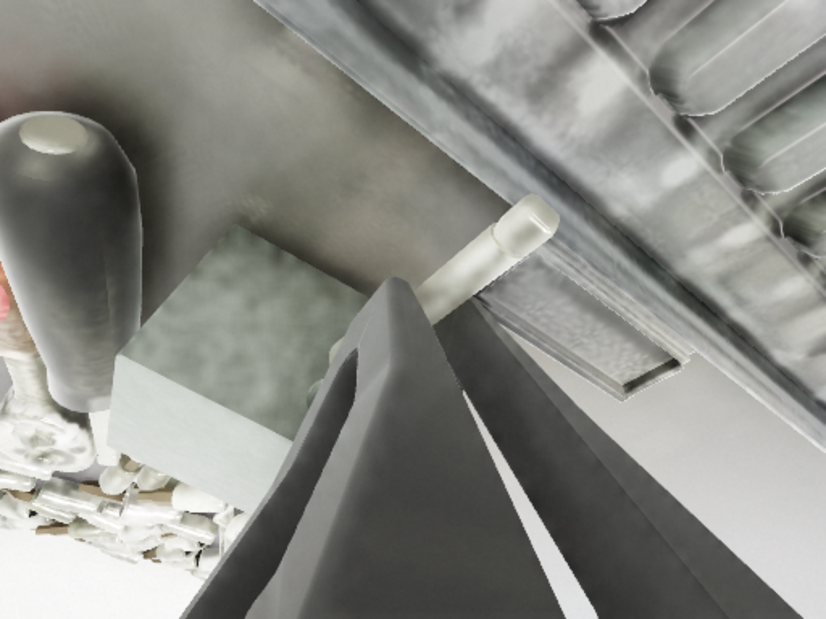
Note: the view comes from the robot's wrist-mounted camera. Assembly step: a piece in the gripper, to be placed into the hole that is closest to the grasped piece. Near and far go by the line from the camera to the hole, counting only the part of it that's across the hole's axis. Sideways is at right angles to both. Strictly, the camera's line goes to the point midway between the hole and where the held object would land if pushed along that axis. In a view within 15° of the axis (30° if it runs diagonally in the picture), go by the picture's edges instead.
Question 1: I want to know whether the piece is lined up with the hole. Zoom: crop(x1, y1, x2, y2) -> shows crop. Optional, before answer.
crop(210, 180, 540, 510)
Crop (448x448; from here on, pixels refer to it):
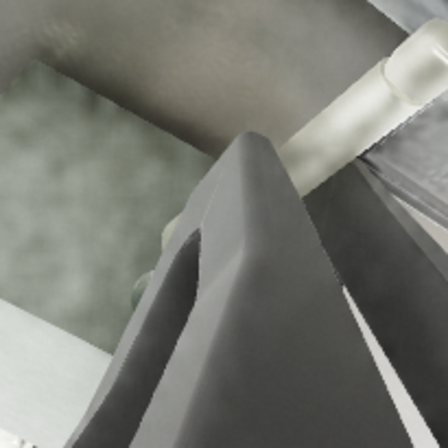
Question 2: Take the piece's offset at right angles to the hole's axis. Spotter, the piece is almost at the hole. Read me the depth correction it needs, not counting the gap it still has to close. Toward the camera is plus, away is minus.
+7.9 mm
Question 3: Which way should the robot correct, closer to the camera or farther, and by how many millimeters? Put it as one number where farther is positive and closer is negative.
-7.9 mm
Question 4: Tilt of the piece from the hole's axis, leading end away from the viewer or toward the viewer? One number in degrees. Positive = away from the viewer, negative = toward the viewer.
2
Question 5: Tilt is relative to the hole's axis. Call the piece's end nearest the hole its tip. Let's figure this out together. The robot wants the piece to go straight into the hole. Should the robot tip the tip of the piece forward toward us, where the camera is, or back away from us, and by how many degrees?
Forward toward us, 2 degrees.
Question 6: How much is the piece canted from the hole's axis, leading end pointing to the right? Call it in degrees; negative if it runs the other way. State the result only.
-9
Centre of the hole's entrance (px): [182, 309]
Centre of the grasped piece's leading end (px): [190, 253]
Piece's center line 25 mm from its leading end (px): [280, 177]
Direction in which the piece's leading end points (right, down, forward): [-0.54, 0.46, 0.70]
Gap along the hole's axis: 1.7 mm
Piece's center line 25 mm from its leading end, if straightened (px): [258, 155]
